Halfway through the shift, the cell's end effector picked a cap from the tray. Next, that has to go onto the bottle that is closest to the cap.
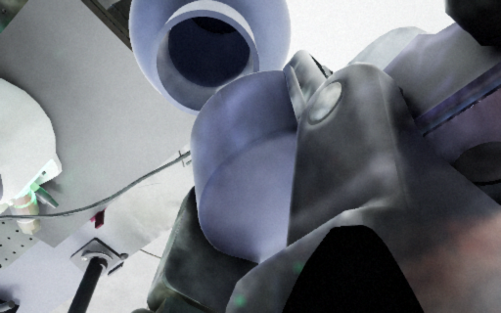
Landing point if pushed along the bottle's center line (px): (257, 99)
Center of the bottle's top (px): (205, 67)
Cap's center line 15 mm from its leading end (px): (279, 172)
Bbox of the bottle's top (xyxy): [150, 9, 259, 117]
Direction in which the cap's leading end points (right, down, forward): [-0.21, -0.60, 0.77]
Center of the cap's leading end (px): (264, 139)
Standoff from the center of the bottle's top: 29 mm
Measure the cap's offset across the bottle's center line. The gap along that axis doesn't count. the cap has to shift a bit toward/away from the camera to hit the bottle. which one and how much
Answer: toward, 12 mm
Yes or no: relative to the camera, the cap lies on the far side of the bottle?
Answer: Yes
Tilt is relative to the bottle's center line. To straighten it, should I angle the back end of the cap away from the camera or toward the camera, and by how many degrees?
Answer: Toward the camera, 6 degrees
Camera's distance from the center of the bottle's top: 12.0 cm
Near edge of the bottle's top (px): (202, 8)
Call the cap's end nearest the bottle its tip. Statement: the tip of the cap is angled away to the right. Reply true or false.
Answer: false
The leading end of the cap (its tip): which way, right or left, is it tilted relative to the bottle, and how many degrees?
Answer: Left, 9°
